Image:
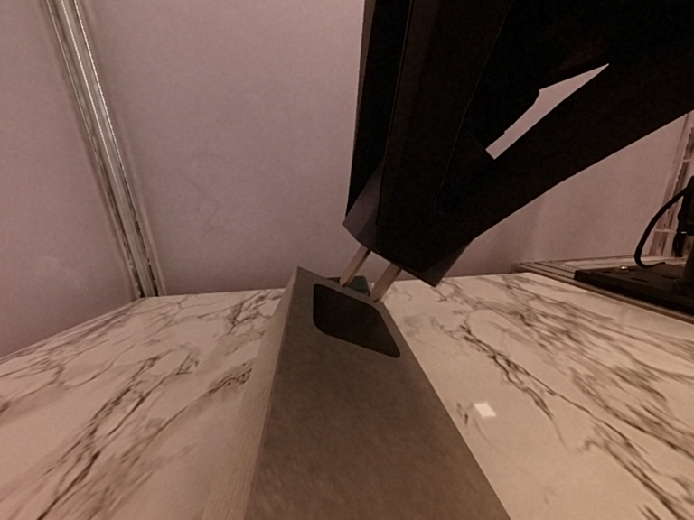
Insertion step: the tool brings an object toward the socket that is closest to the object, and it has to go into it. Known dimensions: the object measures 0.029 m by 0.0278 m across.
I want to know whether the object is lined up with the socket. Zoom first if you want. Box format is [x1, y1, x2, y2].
[230, 200, 450, 420]
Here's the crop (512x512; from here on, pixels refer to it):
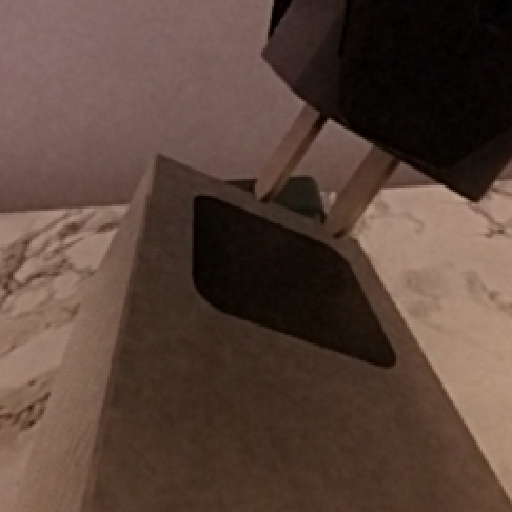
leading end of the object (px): [296, 215]
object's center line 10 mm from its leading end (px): [334, 158]
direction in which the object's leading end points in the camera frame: [-0.53, 0.82, 0.20]
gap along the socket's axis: 12 mm
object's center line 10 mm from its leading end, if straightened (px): [331, 157]
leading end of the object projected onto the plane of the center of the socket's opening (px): [258, 277]
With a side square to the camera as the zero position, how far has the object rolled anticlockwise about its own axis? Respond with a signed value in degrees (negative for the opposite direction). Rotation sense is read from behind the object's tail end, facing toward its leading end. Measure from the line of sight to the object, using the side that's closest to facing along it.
28
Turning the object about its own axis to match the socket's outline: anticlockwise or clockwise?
clockwise
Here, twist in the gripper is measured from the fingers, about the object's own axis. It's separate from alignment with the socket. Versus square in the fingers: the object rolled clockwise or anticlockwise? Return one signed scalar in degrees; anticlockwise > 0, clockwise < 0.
1
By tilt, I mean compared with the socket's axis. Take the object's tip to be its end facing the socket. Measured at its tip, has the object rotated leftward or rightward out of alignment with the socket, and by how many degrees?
Leftward, 3°
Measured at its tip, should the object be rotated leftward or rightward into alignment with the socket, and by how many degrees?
Rightward, 3°
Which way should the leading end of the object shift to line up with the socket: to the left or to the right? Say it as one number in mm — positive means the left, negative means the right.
-3
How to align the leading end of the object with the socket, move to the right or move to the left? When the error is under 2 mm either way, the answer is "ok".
right
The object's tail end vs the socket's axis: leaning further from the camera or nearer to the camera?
further
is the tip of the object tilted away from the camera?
no
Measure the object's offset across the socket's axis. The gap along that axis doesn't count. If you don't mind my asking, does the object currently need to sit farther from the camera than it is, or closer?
farther
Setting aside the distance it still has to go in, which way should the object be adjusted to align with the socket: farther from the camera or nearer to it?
Farther
